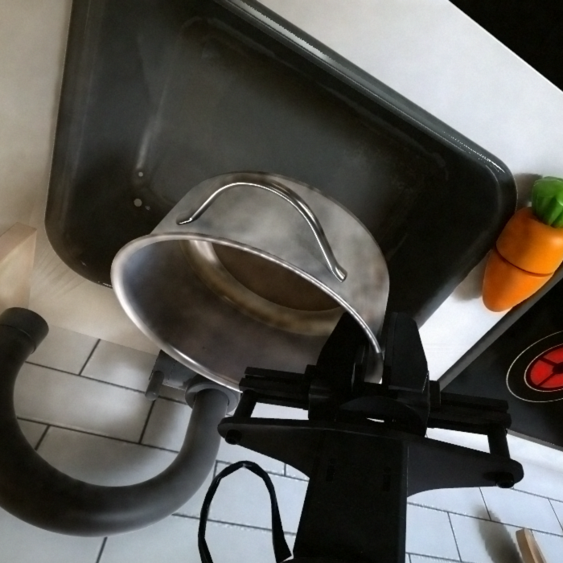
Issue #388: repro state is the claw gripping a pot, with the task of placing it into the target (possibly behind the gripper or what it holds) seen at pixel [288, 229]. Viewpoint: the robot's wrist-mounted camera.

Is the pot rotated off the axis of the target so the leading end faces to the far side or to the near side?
near side

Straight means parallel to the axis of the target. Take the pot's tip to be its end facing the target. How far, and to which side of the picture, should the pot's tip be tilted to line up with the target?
18° to the left

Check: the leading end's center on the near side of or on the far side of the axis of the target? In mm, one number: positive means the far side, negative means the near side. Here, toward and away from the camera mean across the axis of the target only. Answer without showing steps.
-1

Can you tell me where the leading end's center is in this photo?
[285, 259]

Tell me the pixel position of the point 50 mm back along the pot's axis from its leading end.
[247, 337]

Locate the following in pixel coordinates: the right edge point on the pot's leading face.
[377, 286]

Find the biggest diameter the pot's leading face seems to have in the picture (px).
197 px

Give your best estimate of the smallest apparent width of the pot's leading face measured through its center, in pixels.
127 px

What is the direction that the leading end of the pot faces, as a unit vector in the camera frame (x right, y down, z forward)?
[0.27, -0.77, 0.58]

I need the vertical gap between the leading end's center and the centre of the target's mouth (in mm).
33 mm

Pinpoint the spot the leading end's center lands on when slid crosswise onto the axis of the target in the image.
[287, 260]

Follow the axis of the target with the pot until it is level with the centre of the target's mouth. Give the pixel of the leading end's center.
[287, 228]

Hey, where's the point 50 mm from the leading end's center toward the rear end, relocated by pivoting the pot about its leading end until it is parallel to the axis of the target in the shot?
[282, 323]
